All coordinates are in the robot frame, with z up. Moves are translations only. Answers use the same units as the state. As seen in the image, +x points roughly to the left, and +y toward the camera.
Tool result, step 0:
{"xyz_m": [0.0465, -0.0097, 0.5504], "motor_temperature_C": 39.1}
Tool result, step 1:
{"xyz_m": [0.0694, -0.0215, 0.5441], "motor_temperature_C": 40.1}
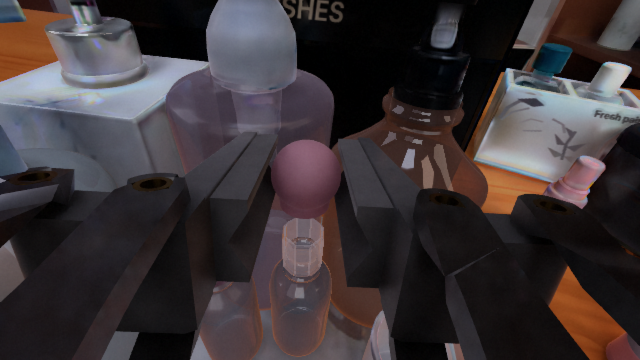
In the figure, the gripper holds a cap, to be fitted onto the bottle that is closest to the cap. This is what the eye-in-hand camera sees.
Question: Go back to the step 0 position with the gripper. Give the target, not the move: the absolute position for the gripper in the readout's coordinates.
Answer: [0.0465, -0.0097, 0.5504]

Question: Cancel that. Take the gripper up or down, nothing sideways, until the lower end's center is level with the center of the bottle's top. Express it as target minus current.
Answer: [0.0000, 0.0000, -0.0165]
